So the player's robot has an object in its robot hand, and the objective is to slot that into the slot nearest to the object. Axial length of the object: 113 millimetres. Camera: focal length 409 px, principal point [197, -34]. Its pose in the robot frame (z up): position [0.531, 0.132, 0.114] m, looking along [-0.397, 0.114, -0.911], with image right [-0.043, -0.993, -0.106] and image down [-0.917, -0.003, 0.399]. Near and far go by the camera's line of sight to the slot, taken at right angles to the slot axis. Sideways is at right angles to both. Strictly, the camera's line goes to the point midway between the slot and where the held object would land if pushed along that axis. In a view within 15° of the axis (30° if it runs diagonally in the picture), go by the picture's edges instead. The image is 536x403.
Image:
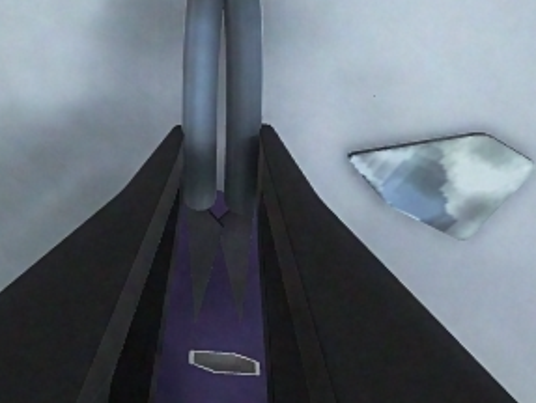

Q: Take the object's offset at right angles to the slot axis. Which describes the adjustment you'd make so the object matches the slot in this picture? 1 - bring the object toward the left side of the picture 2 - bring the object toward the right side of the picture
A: 2
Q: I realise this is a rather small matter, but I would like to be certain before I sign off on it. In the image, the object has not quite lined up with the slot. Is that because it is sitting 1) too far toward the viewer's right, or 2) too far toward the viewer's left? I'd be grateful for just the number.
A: 2
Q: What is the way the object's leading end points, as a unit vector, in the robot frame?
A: [-0.98, 0.02, 0.20]
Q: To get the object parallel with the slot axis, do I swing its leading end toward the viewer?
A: No
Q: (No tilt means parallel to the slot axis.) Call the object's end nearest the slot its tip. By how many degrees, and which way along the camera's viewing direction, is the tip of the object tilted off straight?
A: 2.9° toward the camera
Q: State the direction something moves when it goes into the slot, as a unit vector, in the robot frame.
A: [-0.96, 0.29, 0.00]
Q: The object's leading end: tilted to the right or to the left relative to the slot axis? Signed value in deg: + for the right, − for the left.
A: +19.0
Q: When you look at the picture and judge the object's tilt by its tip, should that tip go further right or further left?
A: The tip should go further left.
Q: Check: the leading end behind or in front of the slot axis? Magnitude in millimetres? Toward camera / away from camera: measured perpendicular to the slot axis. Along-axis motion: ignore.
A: 3.6 mm behind
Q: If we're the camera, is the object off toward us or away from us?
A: away from us
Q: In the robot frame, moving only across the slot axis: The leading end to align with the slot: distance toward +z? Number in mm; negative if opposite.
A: +6.0
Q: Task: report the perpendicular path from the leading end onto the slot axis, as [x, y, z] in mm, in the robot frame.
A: [-1.0, -3.4, 6.0]
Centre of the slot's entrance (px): [224, 362]
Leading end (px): [218, 324]
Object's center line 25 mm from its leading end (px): [219, 251]
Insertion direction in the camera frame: [-0.24, 0.88, 0.41]
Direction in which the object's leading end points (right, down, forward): [0.00, 0.98, 0.21]
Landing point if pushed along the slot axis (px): [214, 332]
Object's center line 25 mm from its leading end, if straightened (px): [243, 275]
